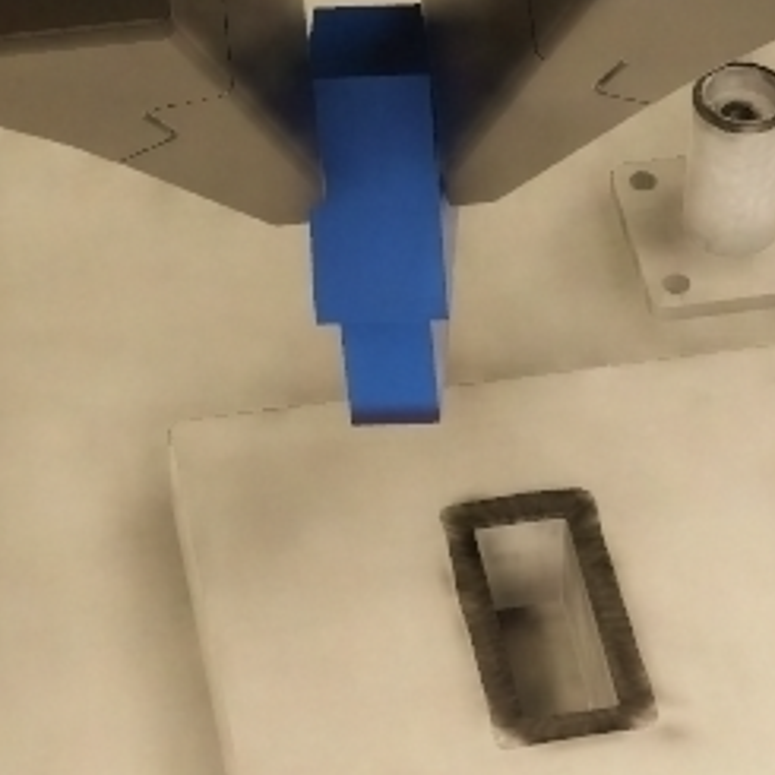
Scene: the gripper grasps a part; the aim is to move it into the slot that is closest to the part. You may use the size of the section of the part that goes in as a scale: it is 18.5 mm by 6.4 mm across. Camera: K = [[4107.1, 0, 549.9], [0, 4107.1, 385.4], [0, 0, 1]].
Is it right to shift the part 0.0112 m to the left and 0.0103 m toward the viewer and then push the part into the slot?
No. That move goes the wrong way. Tilt the part's top 6 degrees to the right and 11 degrees toward the viewer, pivoting on its leading end. Roll it 14 degrees anticlockwise, as seen from its top. Shift the part 0.0112 m to the right and 0.0103 m toward the viewer. Then slide it straight in.

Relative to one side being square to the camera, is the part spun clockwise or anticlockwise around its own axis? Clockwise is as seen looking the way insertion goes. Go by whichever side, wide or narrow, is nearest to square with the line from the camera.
Clockwise

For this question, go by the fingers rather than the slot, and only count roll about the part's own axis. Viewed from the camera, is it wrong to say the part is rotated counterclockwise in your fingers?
Yes

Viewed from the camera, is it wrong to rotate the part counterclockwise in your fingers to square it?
No

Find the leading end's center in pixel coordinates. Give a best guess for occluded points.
[403, 350]

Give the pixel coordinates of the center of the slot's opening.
[545, 612]

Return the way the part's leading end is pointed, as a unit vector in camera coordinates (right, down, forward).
[0.07, 0.81, 0.58]

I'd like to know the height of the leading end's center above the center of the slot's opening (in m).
0.0170 m

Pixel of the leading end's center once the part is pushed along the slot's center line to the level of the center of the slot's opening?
[401, 504]
